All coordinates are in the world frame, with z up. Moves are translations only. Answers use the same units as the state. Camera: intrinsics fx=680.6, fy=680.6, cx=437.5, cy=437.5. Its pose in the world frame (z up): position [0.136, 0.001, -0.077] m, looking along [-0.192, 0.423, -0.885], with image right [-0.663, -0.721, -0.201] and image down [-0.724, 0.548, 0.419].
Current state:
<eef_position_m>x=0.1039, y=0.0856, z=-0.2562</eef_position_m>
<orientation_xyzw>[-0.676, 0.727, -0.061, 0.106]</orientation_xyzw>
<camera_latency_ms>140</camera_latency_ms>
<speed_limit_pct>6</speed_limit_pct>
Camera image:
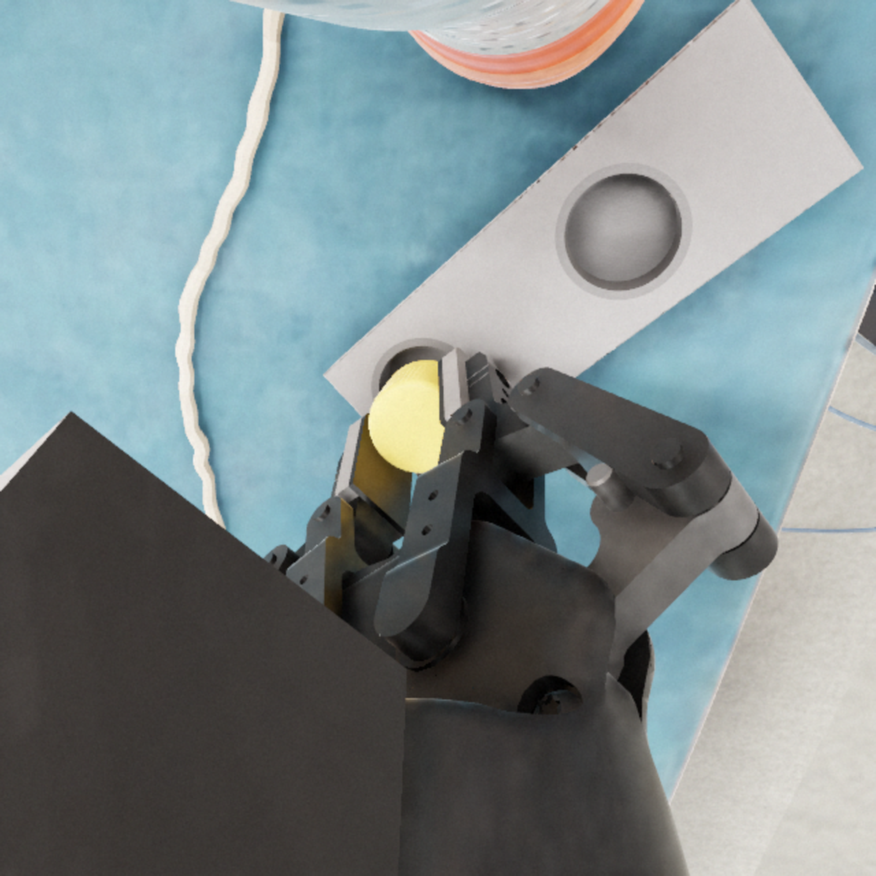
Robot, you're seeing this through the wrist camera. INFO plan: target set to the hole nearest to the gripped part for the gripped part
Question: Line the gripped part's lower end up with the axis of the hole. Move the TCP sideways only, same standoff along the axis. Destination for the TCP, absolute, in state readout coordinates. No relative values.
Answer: x=0.1074, y=0.0847, z=-0.2562
